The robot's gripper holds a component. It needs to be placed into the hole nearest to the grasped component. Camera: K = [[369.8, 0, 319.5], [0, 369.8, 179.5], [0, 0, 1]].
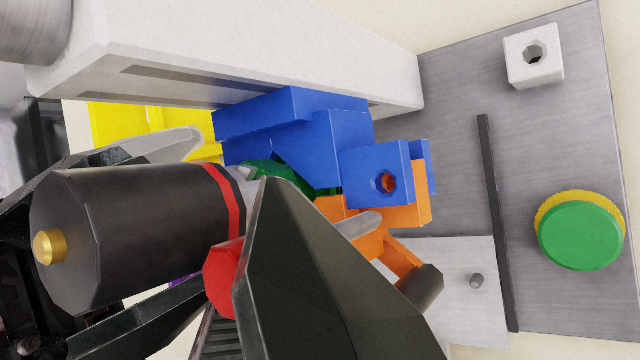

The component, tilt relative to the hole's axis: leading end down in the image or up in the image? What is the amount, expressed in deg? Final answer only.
Up, 1°
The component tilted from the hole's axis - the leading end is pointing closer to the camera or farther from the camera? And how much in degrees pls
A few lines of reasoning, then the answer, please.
Leading end at (378, 216)
50 mm back along its center line: (270, 264)
If it were straight, that would be at (281, 258)
The difference has a component of 12.7 px farther from the camera
At about 3.28 px/mm, that's 12.7 / 3.28 = 3.9 mm
Its back end leans asin(3.9 / 50) = 4° that way, so its leading end points closer to the camera
=> Closer, 4°
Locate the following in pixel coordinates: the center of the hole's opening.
(383, 183)
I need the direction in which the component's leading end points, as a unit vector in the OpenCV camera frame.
[0.61, -0.14, 0.78]
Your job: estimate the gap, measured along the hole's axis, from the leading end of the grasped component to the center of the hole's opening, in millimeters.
7.5 mm
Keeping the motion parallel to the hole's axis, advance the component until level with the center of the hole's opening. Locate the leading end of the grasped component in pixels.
(387, 212)
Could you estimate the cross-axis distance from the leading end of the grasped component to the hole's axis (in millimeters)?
10.2 mm
